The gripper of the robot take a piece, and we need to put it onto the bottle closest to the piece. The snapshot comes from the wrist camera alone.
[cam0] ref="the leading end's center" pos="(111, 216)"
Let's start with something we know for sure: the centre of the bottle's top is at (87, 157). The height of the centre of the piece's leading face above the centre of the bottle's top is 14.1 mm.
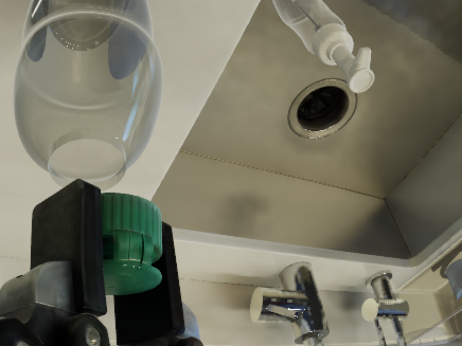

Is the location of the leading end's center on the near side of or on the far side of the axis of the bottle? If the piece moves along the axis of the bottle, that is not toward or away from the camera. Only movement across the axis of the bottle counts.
far side

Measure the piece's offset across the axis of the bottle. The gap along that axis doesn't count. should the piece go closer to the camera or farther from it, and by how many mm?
closer to the camera, 11.0 mm

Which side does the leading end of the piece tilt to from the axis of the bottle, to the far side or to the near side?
near side

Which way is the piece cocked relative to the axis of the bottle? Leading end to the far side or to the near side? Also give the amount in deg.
near side, 11.4°

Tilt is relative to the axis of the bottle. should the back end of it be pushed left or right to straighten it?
right

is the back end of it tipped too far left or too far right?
left
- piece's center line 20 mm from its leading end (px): (110, 280)
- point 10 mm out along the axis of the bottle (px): (87, 182)
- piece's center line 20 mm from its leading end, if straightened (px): (114, 274)
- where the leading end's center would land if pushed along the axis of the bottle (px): (109, 181)
